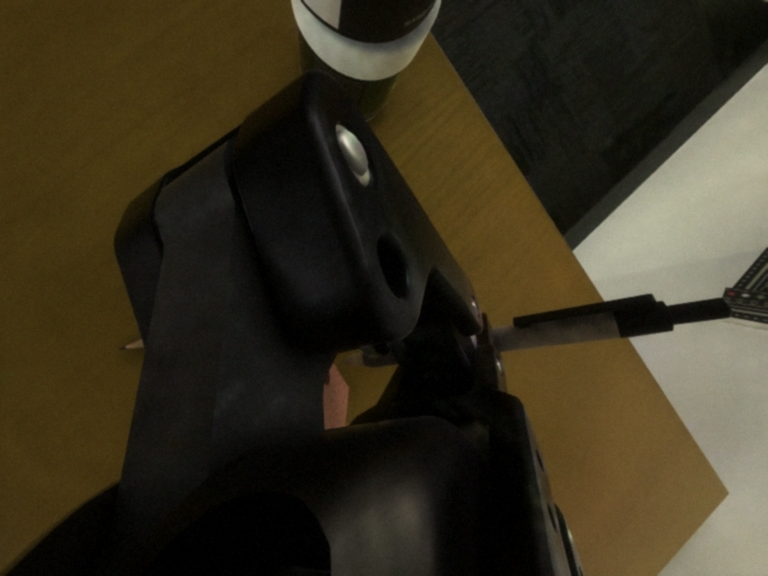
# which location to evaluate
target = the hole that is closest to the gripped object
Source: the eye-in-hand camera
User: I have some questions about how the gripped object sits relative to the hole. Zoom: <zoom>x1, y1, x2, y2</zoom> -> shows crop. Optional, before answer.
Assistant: <zoom>300, 310, 400, 410</zoom>
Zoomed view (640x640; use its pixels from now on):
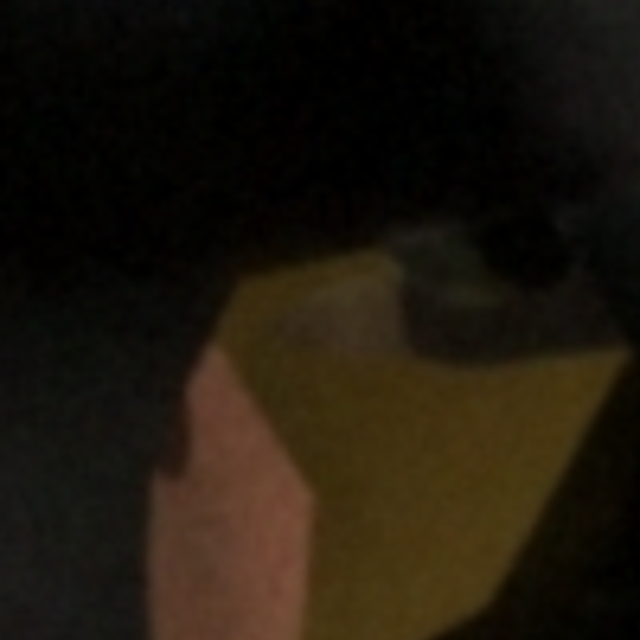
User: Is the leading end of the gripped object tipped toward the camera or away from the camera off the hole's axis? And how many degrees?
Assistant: Away, 24°
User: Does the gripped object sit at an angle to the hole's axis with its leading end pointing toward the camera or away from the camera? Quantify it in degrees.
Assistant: Away, 24°
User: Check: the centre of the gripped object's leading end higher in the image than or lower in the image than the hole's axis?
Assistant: Higher
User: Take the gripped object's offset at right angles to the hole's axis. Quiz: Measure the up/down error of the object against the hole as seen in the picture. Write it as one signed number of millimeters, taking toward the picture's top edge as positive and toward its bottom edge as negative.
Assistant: +6.0 mm
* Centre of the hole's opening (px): (168, 422)
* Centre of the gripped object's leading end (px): (261, 330)
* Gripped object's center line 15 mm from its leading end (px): (399, 310)
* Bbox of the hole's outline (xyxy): [144, 364, 191, 480]
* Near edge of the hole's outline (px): (145, 427)
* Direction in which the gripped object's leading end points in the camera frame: [-0.80, 0.24, 0.55]
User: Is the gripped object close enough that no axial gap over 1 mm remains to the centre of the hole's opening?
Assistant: No
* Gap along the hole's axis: 8.8 mm
